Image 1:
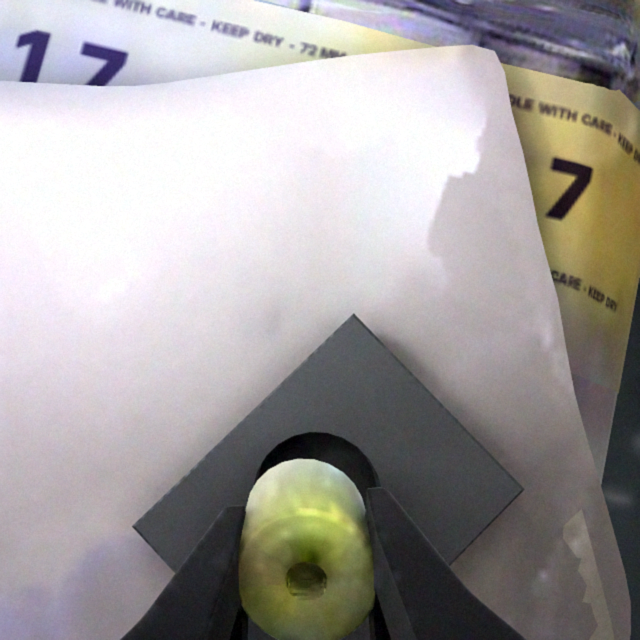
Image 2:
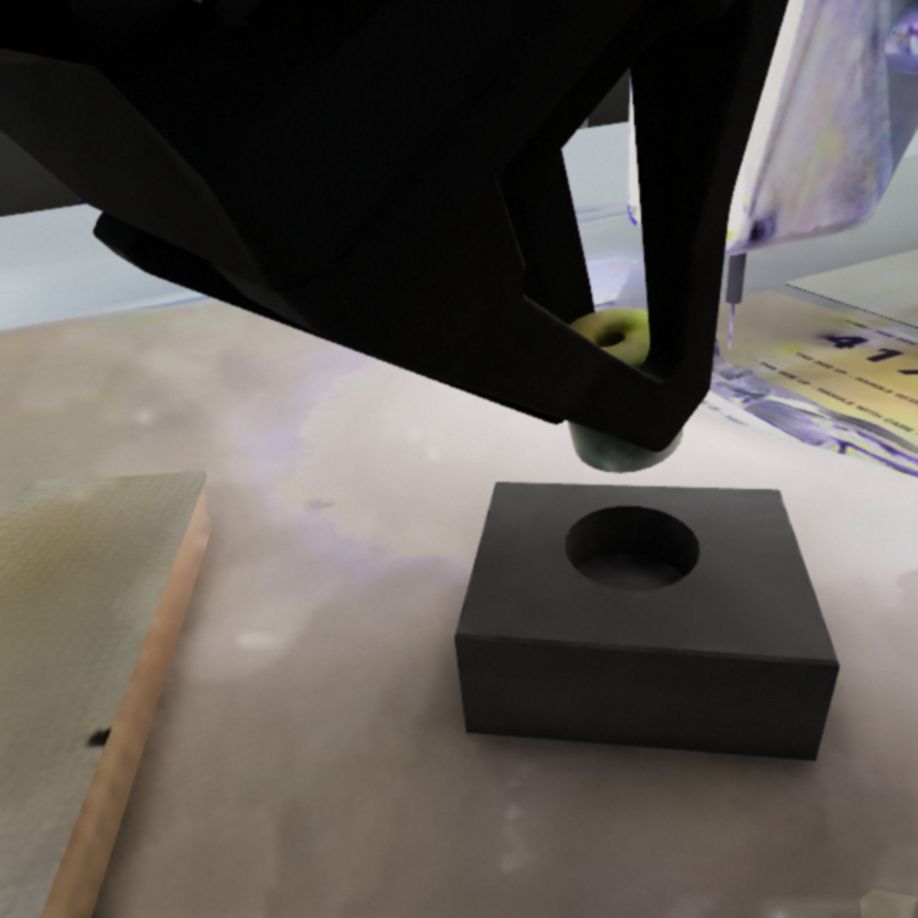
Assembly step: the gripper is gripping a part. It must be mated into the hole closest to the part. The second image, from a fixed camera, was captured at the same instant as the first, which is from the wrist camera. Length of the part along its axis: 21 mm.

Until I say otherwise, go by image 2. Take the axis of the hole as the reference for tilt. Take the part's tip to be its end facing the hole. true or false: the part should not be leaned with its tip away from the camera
true

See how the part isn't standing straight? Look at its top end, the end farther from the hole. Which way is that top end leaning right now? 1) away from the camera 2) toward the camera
2

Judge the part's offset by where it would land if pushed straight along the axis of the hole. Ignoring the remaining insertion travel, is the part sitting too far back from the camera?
Yes.

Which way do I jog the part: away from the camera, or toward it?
toward

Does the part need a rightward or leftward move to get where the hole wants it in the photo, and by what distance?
Rightward, 1 mm

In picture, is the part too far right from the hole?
No

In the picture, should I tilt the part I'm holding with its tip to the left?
Yes
